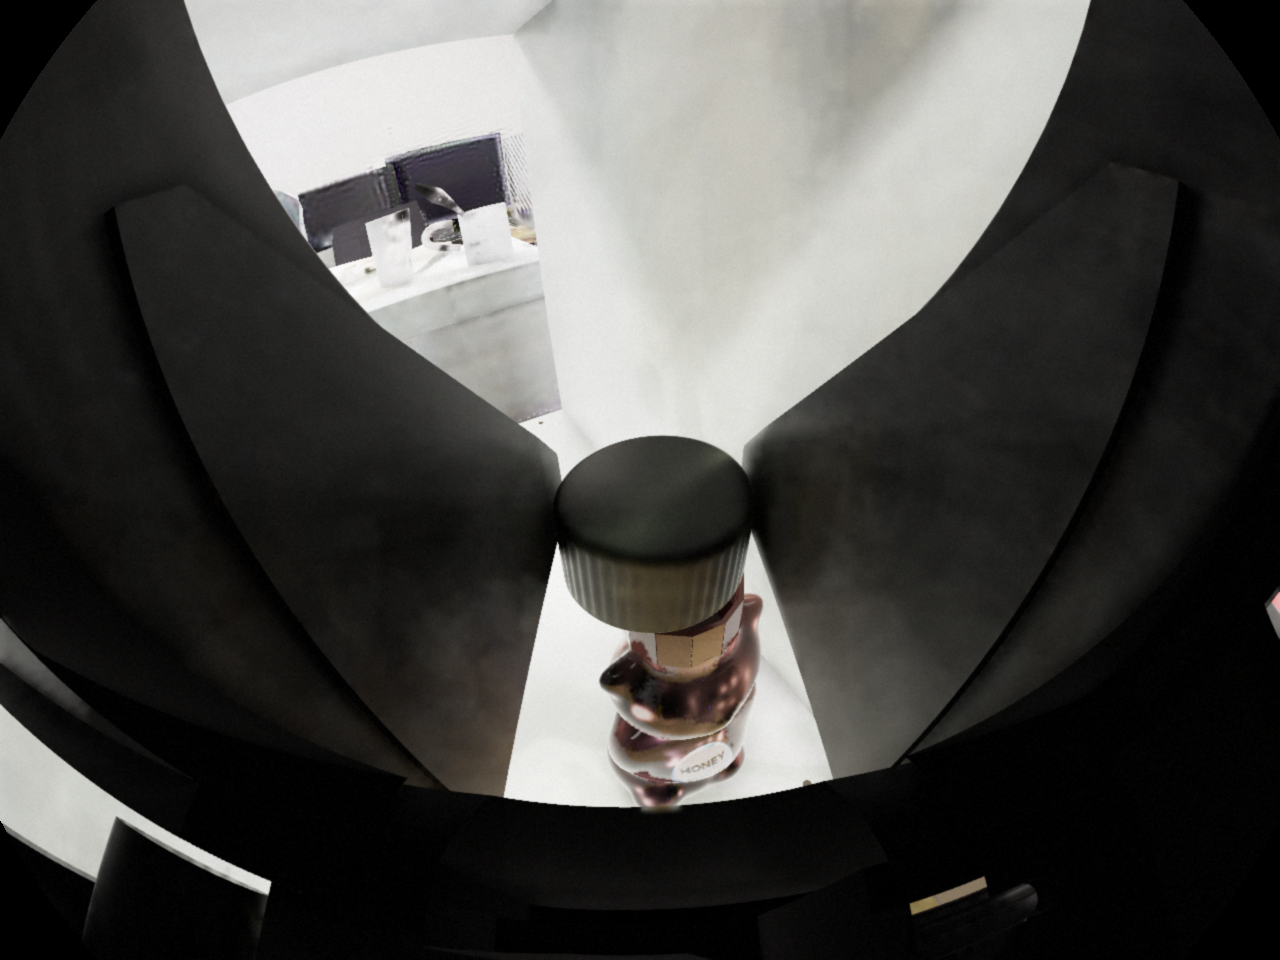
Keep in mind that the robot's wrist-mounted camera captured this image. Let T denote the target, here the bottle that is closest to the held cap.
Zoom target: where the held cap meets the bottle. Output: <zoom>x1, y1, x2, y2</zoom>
<zoom>410, 320, 840, 750</zoom>
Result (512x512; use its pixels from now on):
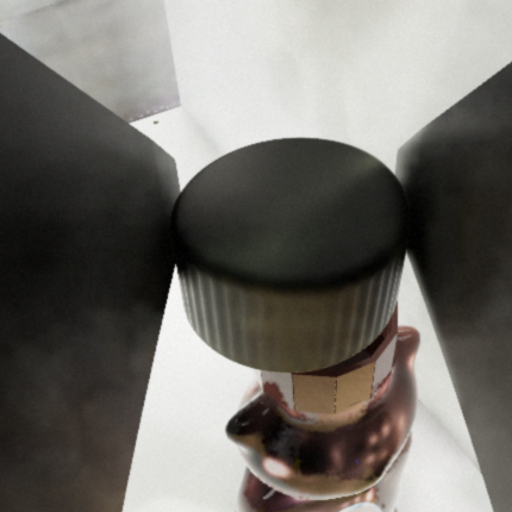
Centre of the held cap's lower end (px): [290, 282]
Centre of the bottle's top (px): [321, 312]
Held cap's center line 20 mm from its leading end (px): [288, 198]
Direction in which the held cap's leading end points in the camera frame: [0.03, 0.76, 0.65]
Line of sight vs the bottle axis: 39 degrees
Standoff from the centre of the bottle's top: 22.4 mm
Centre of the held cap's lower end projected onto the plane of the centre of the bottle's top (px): [294, 354]
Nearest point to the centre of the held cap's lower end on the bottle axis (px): [321, 238]
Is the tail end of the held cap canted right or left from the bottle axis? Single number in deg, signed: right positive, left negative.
1
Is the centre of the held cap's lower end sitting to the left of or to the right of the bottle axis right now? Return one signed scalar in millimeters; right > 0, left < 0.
-5.9
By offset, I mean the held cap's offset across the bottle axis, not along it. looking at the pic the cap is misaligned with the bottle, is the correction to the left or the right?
to the right
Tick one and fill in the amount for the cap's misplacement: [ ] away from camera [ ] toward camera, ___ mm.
Toward camera, 11.0 mm
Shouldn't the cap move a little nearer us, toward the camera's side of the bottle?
No
